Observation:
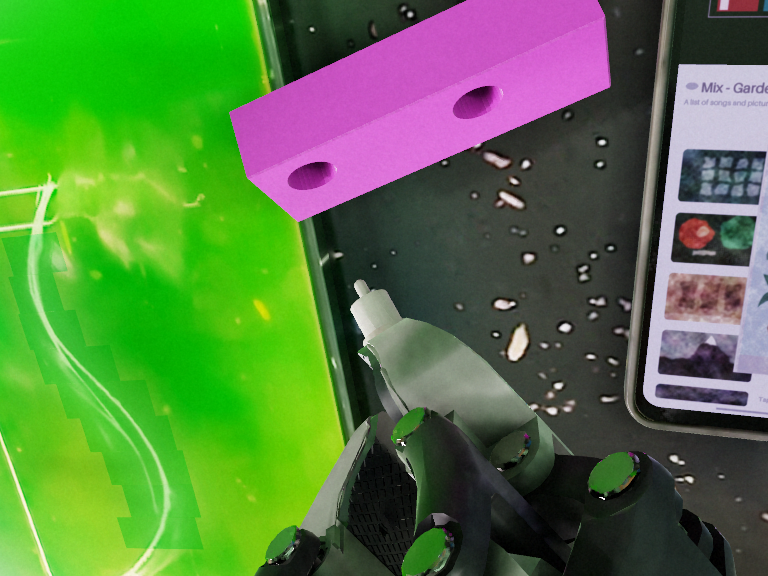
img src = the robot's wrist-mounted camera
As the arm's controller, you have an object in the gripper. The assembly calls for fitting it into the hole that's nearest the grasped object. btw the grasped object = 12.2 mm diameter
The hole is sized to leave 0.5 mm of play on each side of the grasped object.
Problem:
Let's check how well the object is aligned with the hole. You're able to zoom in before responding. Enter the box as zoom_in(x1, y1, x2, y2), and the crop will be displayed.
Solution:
zoom_in(180, 100, 450, 370)
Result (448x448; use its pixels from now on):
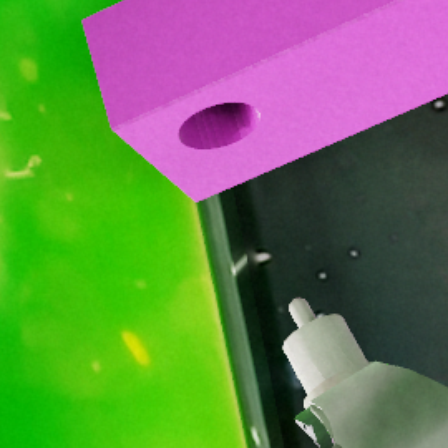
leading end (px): (294, 299)
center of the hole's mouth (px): (219, 126)
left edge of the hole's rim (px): (178, 138)
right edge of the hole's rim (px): (259, 114)
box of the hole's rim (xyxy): [178, 102, 259, 149]
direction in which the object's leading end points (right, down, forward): [-0.45, -0.82, 0.35]
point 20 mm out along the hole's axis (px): (253, 237)
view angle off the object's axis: 68 degrees
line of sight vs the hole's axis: 60 degrees
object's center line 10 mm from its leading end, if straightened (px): (313, 360)
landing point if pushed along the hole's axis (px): (237, 117)
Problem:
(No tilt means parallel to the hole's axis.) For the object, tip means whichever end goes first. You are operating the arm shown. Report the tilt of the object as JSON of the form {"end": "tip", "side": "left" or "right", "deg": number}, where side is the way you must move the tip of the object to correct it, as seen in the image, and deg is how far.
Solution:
{"end": "tip", "side": "right", "deg": 10}
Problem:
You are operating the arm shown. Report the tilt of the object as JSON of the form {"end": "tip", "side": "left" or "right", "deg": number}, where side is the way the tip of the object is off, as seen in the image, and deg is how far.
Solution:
{"end": "tip", "side": "left", "deg": 10}
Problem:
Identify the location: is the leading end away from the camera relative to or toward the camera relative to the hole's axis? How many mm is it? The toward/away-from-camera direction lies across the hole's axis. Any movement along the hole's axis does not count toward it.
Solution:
1.0 mm toward
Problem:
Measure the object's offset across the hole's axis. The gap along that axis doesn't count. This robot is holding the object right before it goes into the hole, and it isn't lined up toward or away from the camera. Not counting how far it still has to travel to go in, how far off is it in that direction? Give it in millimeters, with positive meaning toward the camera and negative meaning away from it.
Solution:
+1.0 mm
